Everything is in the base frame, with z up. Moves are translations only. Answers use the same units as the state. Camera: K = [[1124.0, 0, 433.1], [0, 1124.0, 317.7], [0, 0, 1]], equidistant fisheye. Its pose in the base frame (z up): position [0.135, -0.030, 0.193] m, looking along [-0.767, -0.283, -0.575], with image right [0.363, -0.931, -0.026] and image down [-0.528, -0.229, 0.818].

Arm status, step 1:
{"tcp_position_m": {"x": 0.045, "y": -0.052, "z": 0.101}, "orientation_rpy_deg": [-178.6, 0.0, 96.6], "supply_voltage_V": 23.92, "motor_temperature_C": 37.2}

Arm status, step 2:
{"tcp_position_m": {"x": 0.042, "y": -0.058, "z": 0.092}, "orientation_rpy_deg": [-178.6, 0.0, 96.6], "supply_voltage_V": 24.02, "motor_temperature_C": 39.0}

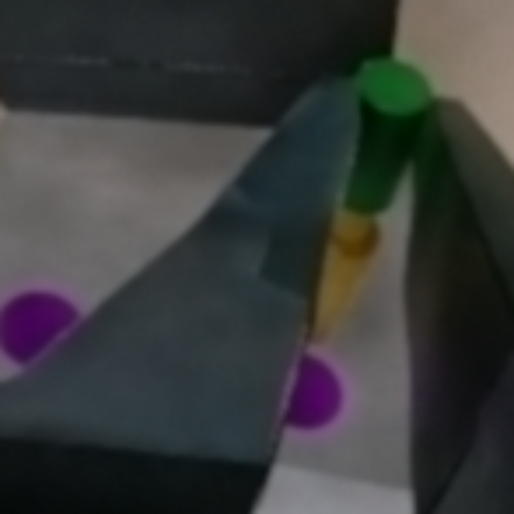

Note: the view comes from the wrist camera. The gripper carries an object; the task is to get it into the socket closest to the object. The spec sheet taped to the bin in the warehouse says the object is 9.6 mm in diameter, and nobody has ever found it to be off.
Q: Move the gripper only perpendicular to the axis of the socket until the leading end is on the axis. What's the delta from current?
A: {"x": 0.000, "y": 0.001, "z": 0.009}
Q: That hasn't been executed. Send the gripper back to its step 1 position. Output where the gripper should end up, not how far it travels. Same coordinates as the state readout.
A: {"x": 0.045, "y": -0.052, "z": 0.101}
